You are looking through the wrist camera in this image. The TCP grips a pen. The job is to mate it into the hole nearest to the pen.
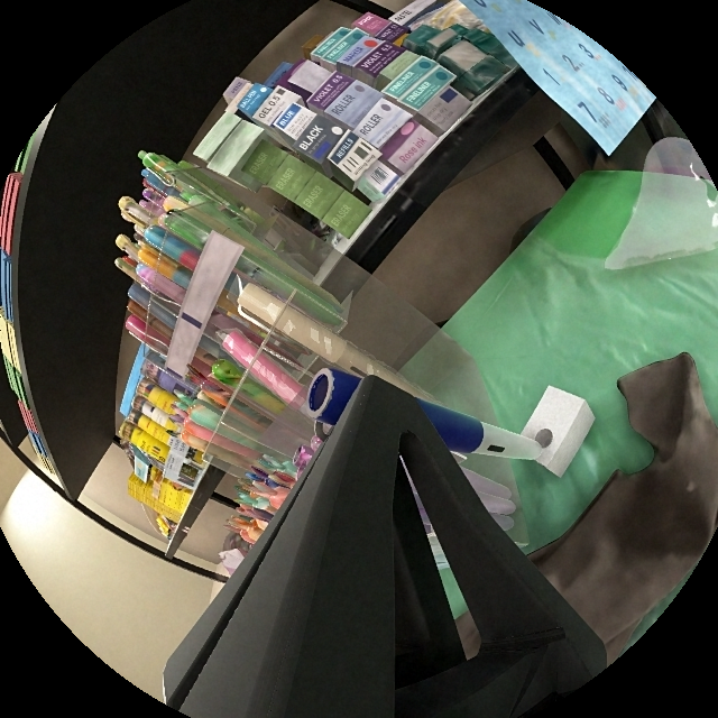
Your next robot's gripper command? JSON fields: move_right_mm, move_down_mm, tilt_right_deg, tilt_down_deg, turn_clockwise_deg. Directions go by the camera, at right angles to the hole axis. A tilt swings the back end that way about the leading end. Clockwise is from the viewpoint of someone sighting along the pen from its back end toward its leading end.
{"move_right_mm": 7.4, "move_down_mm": -4.9, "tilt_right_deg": 2, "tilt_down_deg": -14, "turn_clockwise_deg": 0}

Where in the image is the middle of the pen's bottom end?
(535, 450)

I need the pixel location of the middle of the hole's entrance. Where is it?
(543, 438)

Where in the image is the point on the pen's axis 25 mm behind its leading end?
(521, 447)

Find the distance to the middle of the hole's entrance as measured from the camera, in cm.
17.5 cm

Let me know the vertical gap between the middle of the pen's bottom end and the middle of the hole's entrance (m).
0.0029

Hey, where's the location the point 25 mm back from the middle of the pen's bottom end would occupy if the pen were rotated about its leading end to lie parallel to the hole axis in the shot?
(517, 437)

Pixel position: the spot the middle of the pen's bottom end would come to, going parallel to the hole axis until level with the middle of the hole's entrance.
(537, 452)

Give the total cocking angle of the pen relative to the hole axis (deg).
14
